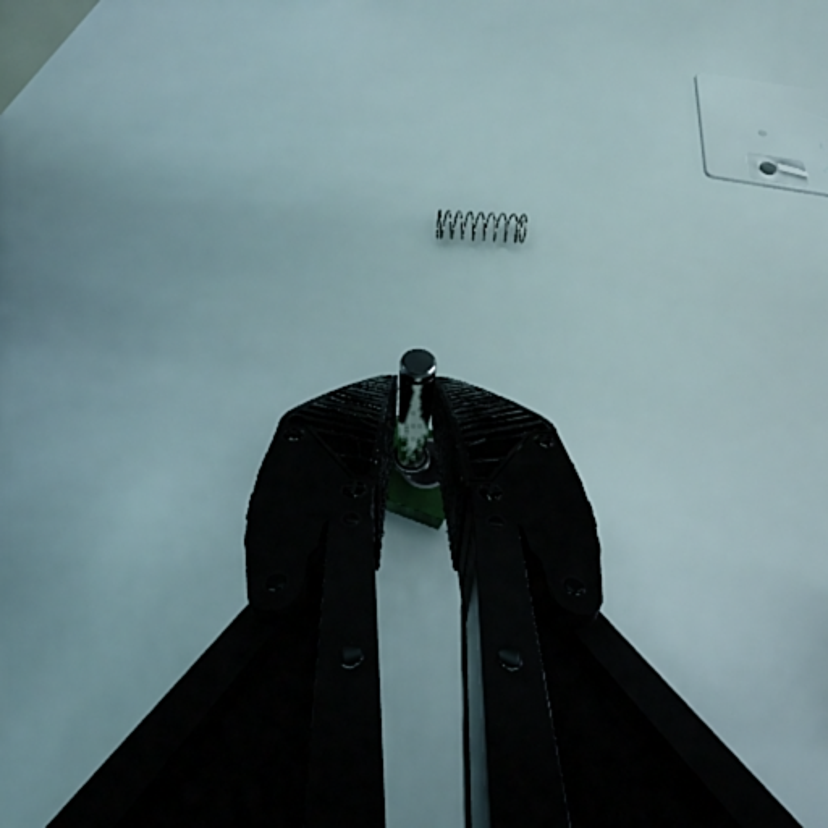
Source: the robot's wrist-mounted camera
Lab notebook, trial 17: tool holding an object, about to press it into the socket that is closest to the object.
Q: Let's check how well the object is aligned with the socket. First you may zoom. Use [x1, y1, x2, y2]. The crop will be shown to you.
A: [310, 350, 480, 520]
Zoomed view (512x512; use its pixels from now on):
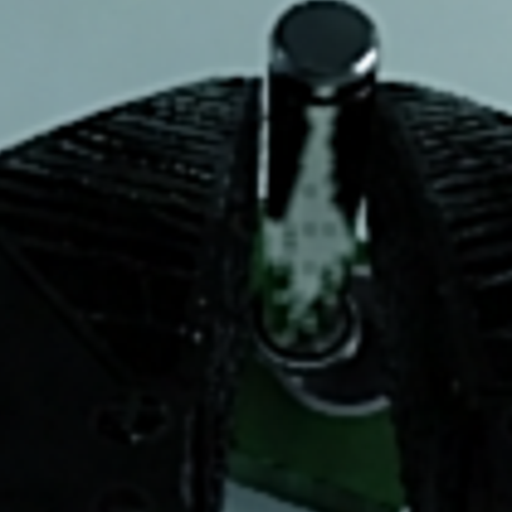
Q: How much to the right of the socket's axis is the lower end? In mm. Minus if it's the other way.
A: -6
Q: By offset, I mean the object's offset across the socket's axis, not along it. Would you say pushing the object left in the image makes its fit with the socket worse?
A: Yes
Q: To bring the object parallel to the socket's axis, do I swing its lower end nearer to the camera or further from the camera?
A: further
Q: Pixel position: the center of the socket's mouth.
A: (346, 338)
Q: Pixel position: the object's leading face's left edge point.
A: (246, 319)
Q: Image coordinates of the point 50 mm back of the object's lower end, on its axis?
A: (322, 84)
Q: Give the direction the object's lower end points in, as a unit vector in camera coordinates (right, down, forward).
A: [-0.04, 0.57, 0.82]
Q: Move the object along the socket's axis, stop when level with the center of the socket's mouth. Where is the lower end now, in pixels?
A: (302, 335)
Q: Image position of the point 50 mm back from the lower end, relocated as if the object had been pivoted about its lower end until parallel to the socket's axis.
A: (317, 176)
